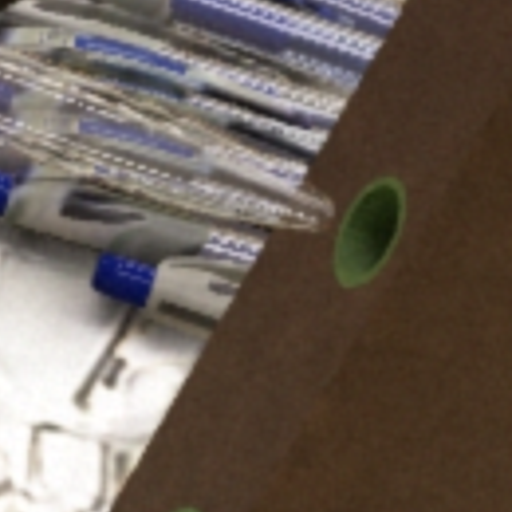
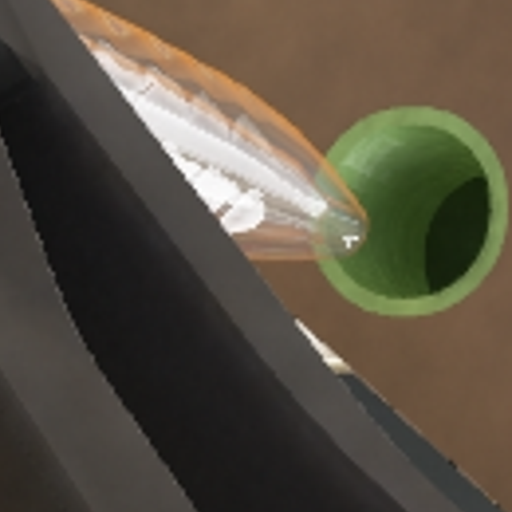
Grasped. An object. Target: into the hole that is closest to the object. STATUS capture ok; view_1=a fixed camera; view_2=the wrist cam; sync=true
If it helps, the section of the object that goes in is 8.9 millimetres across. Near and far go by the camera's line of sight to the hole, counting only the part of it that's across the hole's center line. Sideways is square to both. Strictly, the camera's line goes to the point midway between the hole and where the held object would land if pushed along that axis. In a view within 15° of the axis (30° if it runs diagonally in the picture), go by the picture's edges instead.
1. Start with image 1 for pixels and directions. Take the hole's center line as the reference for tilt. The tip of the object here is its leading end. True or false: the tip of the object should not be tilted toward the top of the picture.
True
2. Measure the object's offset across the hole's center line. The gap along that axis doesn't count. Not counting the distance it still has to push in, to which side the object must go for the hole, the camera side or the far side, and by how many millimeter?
To the far side, 2 mm.
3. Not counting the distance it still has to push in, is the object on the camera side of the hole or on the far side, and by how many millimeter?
On the camera side, 2 mm.
